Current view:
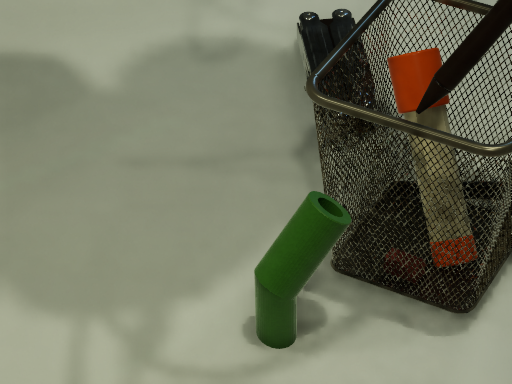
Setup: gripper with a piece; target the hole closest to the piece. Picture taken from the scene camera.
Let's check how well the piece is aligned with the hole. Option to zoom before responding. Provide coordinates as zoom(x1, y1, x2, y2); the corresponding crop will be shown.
zoom(212, 0, 512, 300)
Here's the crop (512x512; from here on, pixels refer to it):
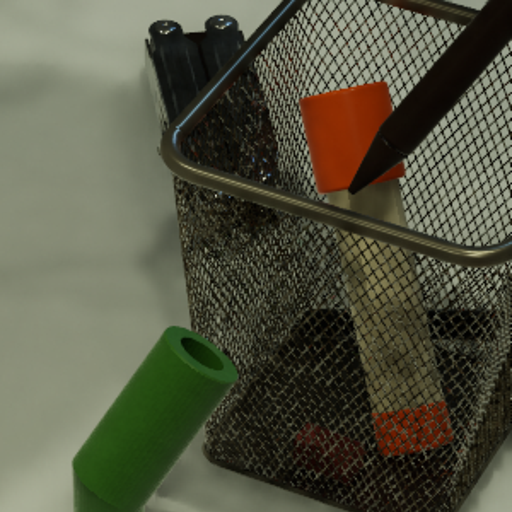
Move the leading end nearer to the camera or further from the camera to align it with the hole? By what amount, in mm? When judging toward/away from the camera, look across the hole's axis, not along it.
3.0 mm nearer
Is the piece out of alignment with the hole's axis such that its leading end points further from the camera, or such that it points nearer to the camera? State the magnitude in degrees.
3 degrees nearer
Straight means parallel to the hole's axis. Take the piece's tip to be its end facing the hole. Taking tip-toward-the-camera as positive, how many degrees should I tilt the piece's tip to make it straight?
-3 degrees
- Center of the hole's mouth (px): (202, 353)
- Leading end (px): (350, 192)
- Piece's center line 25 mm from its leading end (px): (416, 116)
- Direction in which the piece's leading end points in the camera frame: [-0.62, 0.73, 0.31]
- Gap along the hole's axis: 56.0 mm
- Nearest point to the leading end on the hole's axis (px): (327, 180)
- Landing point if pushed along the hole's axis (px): (224, 365)
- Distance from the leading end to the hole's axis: 6.9 mm
